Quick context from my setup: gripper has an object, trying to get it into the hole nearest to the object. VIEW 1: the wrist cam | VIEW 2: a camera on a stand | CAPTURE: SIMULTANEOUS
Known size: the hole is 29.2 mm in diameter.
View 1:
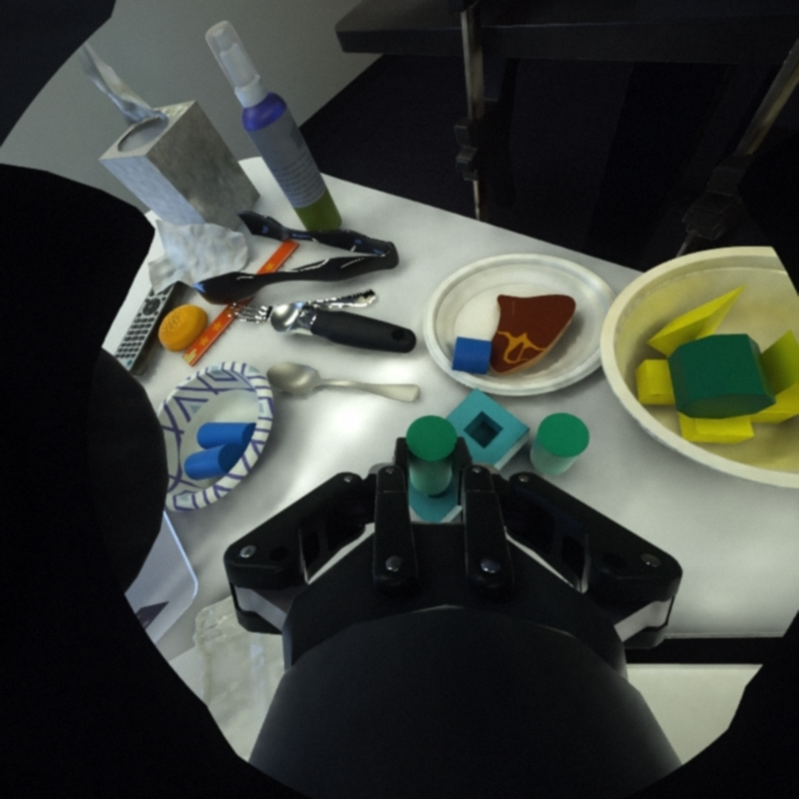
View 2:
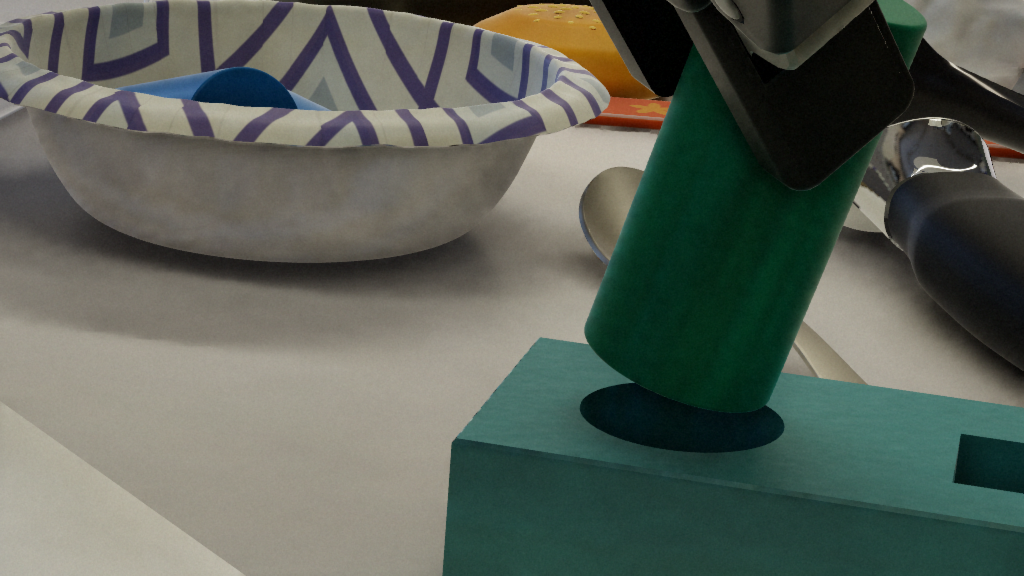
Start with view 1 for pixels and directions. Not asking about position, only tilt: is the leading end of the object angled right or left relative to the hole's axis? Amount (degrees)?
left, 12 degrees

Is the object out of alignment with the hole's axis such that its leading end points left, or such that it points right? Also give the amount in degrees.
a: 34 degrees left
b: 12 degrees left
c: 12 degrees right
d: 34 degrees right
b

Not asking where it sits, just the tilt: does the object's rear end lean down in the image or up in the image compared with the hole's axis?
up

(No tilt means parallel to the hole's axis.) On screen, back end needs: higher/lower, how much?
Lower, 10°

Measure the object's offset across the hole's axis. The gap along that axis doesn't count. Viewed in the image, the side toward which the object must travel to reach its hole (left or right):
Right

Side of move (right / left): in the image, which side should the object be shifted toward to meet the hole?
Right

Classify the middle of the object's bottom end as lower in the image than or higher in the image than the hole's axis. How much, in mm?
0 mm
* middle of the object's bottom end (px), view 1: (430, 475)
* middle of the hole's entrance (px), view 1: (435, 477)
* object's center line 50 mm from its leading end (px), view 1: (431, 443)
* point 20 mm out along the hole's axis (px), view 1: (430, 471)
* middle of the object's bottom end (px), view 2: (676, 363)
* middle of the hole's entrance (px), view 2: (681, 415)
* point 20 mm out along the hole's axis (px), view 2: (695, 281)
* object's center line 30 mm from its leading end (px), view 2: (752, 174)
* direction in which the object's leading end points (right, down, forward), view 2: [-0.33, 0.88, 0.34]
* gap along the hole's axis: 7 mm
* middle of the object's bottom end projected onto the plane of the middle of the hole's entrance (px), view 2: (671, 408)
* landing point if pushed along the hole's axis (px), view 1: (432, 476)

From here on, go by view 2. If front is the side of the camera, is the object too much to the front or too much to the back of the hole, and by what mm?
Too much to the back, 2 mm.
